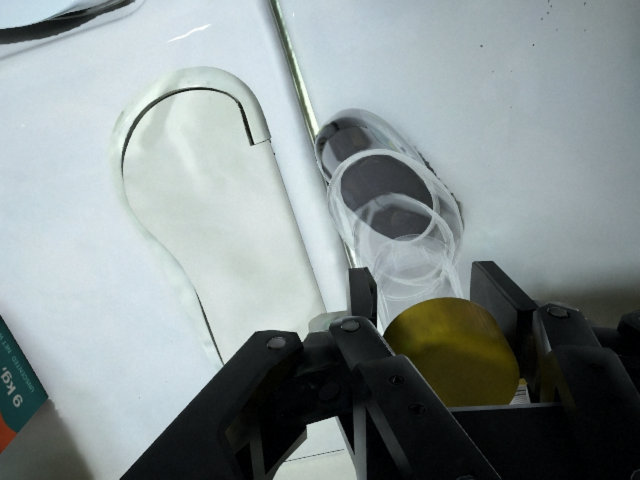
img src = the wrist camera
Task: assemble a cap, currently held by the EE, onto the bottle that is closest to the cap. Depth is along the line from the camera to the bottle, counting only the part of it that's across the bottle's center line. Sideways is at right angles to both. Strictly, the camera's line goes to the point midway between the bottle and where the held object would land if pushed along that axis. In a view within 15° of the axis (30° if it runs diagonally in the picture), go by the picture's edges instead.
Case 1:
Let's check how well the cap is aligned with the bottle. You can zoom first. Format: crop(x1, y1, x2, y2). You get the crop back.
crop(330, 210, 530, 410)
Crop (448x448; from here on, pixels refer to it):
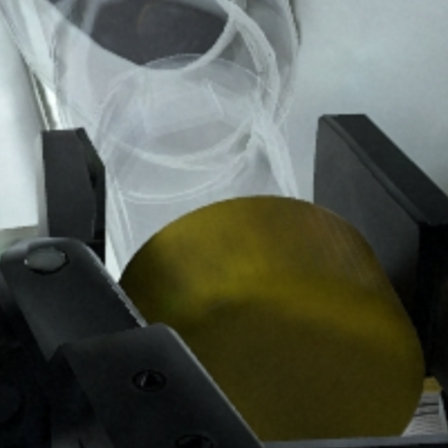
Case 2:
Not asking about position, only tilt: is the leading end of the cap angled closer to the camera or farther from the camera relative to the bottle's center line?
Closer
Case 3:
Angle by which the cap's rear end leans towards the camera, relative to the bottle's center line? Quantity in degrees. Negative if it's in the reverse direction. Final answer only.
-7
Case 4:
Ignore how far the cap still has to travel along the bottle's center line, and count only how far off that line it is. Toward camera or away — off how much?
2 mm away from the camera.
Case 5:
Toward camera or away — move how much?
2 mm toward the camera.
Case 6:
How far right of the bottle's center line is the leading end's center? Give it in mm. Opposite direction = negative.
0
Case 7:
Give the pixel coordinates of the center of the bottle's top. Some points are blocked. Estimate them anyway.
(205, 200)
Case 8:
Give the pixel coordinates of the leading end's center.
(244, 307)
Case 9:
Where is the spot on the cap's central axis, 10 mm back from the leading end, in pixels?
(264, 360)
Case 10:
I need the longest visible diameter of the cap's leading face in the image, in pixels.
274
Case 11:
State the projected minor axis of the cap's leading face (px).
210
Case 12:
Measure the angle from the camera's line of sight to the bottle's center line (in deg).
29
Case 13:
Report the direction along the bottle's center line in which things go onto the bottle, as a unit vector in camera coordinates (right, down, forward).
[0.02, -0.35, 0.94]
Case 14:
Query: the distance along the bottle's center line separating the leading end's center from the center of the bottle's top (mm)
27
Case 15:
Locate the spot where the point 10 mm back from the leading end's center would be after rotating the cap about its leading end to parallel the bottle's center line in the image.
(261, 353)
